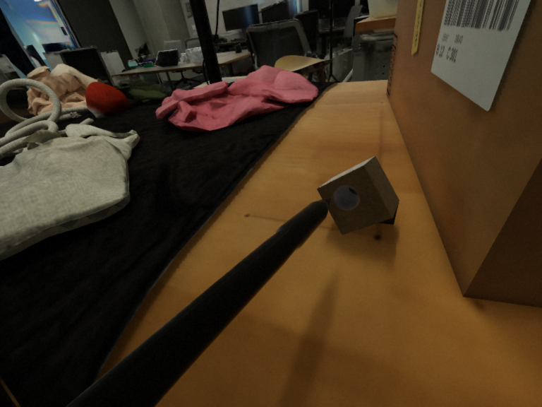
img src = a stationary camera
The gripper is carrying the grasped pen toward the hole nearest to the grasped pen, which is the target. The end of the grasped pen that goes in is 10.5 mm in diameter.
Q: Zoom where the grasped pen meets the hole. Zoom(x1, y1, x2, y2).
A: zoom(300, 150, 400, 250)
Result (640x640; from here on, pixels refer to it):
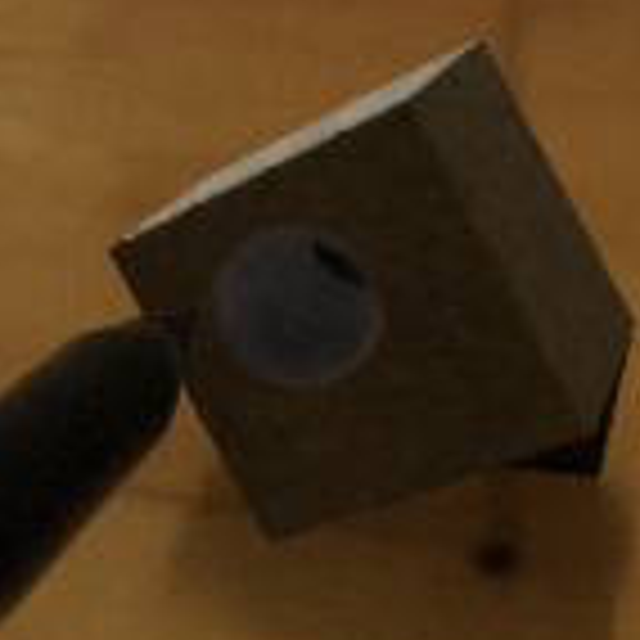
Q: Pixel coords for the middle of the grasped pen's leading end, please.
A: [188, 317]
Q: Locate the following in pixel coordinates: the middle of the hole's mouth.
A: [294, 307]
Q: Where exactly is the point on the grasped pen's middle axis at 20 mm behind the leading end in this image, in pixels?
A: [99, 402]
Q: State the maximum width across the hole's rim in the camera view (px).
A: 155
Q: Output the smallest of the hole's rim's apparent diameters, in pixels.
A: 141
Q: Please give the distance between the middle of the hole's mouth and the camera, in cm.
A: 14.9 cm
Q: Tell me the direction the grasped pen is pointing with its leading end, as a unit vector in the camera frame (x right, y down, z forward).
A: [0.52, -0.32, 0.79]
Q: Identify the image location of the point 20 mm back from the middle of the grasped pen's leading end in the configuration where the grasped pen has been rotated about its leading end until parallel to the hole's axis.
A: [95, 399]
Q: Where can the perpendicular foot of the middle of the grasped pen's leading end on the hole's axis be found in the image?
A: [232, 371]
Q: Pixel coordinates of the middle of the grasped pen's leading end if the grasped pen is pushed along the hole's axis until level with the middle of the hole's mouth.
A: [254, 259]
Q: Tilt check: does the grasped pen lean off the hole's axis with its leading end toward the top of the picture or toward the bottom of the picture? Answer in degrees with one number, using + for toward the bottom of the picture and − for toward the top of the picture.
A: -1
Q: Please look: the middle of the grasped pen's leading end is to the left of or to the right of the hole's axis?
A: left
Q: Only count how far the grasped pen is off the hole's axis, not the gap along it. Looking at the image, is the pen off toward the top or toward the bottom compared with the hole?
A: It's off toward the top of the image.
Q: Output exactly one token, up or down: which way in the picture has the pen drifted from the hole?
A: up
